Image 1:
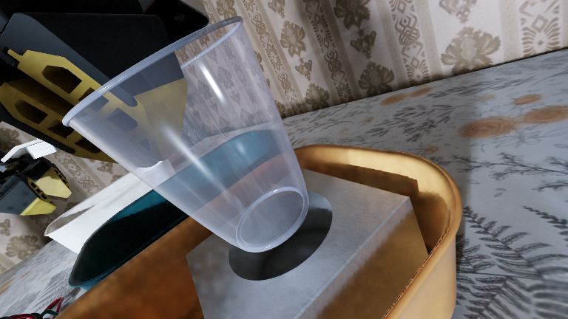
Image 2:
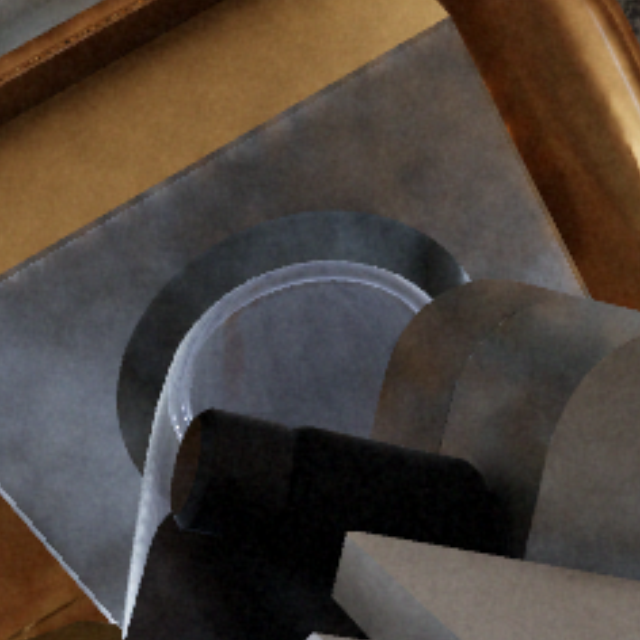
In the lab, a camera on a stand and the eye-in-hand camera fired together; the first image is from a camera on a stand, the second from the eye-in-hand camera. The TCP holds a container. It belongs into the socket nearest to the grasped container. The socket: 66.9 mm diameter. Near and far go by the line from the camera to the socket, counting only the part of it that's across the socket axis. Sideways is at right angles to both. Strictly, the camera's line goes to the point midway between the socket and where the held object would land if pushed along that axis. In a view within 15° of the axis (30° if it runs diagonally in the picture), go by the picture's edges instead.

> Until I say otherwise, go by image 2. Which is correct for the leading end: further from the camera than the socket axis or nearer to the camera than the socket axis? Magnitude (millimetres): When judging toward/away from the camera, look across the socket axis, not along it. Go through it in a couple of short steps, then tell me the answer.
Image 2: leading end at (311, 377), socket at (308, 378)
Image 1: leading end at (272, 217), socket at (278, 228)
Let g be the gap along the axis, d the offset away from image 2's camera, and s the offset to the right in image 2
s ≈ 0.6 mm
In image 2 it looks 0.0 mm out along the axis: 0.62 g + 0.78 d = 0.0
In image 1 it looks 7.3 mm out along the axis: 0.82 g - 0.57 d + 0.01 s = 7.3
Solving: g = 5.7 mm, d = -4.6 mm
Answer: Nearer, 4.6 mm

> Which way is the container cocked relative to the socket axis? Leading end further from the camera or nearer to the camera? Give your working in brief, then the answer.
If it were straight, the container would be seen about 38° from end-on
It's seen about 41° from end-on
Its rear end leans 41 - 38 = 3° further from the camera, so its leading end points nearer to the camera
Answer: Nearer

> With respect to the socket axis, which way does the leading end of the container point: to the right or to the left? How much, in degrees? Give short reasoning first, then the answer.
Leading end at (311, 377)
10 mm back along its center line: (322, 417)
If it were straight, that would be at (325, 413)
The difference has a component of 4.2 px to the left
At about 6.14 px/mm, that's 4.2 / 6.14 = 0.7 mm
Its rear end leans asin(0.7 / 10) = 4° that way, so its leading end points to the right
Answer: Right, 4°
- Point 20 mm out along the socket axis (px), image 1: (262, 202)
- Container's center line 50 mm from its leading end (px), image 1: (223, 151)
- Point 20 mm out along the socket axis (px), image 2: (335, 451)
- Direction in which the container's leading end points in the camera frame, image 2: [-0.22, -0.41, 0.89]
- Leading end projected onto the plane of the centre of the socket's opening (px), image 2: (304, 357)
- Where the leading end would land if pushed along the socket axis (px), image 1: (276, 224)
